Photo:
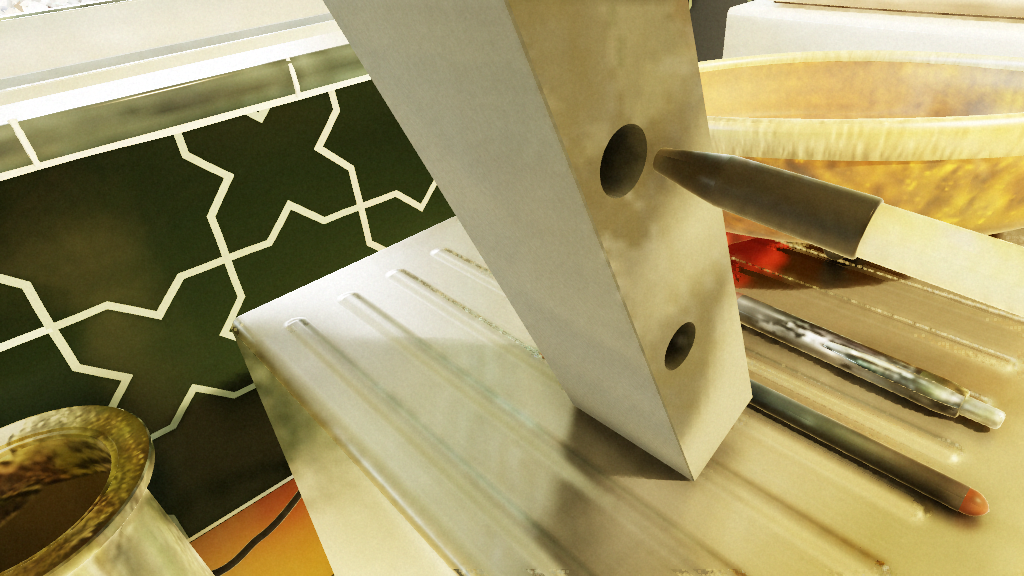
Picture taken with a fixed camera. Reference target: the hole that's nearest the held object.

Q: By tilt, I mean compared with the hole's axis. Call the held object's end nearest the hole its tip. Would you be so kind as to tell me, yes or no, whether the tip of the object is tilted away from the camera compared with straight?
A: No
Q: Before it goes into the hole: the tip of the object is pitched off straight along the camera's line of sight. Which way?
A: Toward the lens
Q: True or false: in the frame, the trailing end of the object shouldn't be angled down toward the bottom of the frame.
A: True
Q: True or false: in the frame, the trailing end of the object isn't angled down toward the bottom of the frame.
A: False
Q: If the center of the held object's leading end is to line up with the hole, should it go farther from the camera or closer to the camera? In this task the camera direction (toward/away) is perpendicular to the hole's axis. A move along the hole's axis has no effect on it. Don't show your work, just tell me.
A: closer
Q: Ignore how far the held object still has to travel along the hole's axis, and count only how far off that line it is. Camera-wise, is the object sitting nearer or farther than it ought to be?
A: farther
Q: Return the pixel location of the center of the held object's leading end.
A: (658, 158)
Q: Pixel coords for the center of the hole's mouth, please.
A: (624, 161)
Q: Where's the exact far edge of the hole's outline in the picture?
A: (644, 166)
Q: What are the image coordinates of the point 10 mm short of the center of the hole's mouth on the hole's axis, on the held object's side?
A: (673, 175)
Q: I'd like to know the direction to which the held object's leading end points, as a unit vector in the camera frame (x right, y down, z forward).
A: [-0.74, -0.41, 0.53]
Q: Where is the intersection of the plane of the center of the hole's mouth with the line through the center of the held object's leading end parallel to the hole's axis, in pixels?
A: (633, 152)
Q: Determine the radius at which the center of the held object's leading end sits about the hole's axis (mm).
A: 2.7
